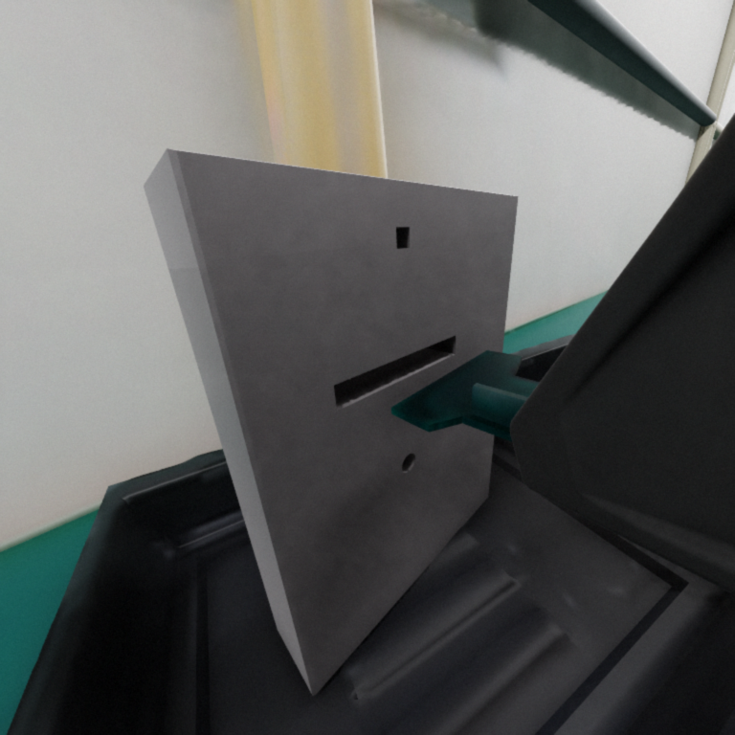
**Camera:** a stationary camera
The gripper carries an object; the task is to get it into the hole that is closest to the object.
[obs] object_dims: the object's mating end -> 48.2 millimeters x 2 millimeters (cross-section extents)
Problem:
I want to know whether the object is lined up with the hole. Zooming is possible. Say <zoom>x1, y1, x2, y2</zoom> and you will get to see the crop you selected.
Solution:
<zoom>210, 190, 530, 510</zoom>
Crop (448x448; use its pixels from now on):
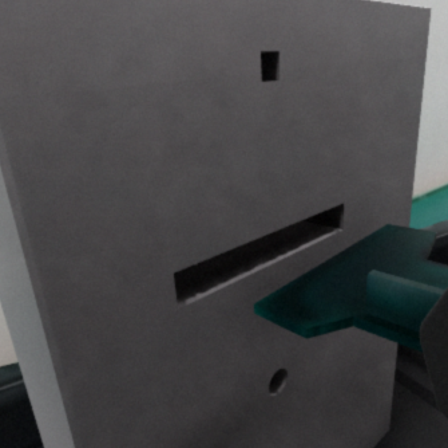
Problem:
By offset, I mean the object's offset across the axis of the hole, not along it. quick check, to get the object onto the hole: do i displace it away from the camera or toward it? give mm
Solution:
toward the camera, 8.3 mm
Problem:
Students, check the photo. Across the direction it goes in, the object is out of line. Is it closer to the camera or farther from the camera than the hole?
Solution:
Farther
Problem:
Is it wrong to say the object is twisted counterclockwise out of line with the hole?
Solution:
No
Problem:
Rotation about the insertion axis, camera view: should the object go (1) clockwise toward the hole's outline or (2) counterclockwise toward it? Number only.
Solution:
1
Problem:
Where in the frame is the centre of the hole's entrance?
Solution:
(275, 247)
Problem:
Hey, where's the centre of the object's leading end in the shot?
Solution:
(328, 261)
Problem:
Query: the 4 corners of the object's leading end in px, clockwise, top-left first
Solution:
(253, 304), (382, 222), (382, 230), (254, 313)
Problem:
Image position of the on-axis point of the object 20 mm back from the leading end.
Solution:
(422, 289)
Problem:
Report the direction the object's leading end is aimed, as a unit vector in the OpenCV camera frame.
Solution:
[-0.68, -0.24, 0.69]
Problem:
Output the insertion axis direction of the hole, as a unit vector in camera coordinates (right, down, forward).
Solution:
[-0.67, -0.22, 0.71]
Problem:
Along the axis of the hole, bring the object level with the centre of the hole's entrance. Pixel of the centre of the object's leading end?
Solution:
(296, 252)
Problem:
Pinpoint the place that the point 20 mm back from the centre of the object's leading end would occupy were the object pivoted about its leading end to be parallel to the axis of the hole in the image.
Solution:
(422, 288)
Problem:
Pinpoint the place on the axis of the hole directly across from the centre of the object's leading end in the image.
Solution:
(307, 256)
